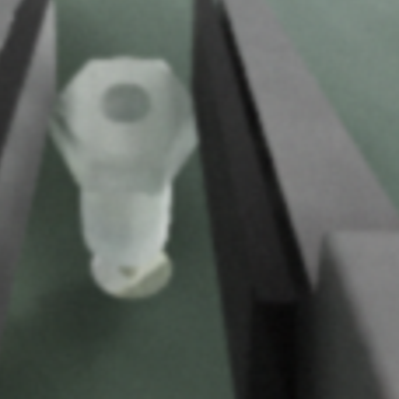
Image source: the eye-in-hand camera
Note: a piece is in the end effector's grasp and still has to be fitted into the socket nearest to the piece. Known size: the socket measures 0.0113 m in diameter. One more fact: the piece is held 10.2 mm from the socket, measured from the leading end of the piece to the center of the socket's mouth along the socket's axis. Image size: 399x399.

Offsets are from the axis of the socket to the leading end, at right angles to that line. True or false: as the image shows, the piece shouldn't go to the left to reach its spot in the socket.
True

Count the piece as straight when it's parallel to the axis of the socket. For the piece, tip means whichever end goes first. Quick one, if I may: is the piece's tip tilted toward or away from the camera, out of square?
Away

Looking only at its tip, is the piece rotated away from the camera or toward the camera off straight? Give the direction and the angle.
Away from the camera, 14.2°

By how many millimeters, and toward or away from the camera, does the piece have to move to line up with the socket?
3.7 mm away from the camera.
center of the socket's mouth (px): [131, 265]
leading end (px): [125, 230]
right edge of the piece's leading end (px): [167, 230]
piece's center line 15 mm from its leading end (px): [125, 159]
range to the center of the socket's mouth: 10.9 cm
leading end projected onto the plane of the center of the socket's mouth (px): [125, 286]
